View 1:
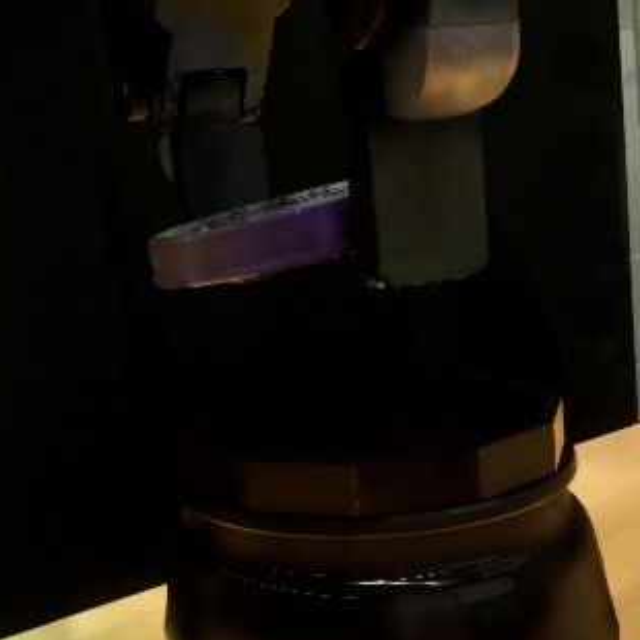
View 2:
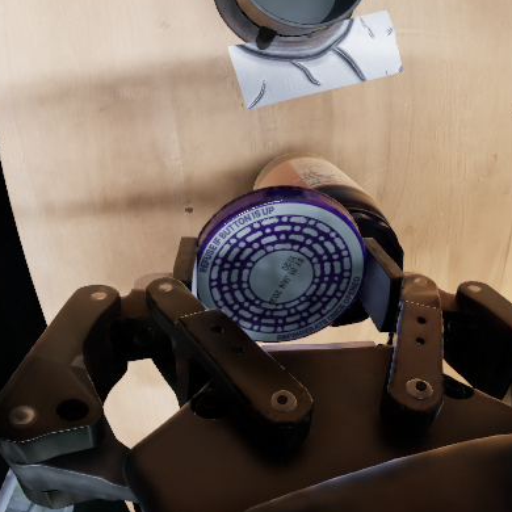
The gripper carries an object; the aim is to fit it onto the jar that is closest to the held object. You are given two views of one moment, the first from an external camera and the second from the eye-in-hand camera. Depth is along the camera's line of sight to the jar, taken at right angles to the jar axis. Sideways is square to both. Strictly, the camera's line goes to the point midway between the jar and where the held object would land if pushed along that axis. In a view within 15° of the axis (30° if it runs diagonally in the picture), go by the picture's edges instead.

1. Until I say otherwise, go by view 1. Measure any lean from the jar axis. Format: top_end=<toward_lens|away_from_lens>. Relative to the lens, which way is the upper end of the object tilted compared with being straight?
top_end=toward_lens
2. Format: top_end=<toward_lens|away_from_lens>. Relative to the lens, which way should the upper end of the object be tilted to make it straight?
top_end=away_from_lens
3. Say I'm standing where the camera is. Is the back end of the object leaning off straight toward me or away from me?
Toward
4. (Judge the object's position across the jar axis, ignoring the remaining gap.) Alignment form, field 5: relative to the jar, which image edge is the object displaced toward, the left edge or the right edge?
Left edge
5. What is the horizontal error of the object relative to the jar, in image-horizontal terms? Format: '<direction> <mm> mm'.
left 5.0 mm
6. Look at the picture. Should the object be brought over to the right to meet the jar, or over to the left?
right
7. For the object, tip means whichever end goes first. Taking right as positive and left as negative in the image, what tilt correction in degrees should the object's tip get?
-6°
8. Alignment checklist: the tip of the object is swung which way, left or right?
right
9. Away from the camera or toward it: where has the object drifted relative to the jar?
Away from it
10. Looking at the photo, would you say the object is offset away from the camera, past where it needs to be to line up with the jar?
Yes
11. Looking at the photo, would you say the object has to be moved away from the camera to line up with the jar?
No
